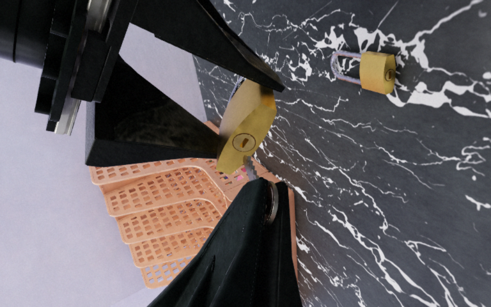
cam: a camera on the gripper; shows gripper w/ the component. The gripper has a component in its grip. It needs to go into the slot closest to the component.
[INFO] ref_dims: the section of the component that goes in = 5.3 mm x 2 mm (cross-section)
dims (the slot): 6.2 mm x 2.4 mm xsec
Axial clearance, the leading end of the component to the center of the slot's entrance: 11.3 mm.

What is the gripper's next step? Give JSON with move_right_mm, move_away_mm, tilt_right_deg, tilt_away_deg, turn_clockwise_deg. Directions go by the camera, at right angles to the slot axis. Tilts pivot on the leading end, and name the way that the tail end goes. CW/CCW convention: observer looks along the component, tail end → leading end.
{"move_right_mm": -0.3, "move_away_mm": 0.5, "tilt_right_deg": -12, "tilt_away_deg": 4, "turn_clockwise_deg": 10}
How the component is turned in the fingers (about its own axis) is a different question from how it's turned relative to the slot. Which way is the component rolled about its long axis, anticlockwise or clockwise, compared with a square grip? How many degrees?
Unclear from this view: somewhere between 2 degrees clockwise and 26 degrees anticlockwise. I'd look again from closer, or from another side.
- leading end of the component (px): (245, 156)
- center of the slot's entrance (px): (244, 143)
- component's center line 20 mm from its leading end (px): (255, 183)
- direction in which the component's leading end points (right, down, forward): [-0.22, -0.56, 0.80]
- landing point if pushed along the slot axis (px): (244, 142)
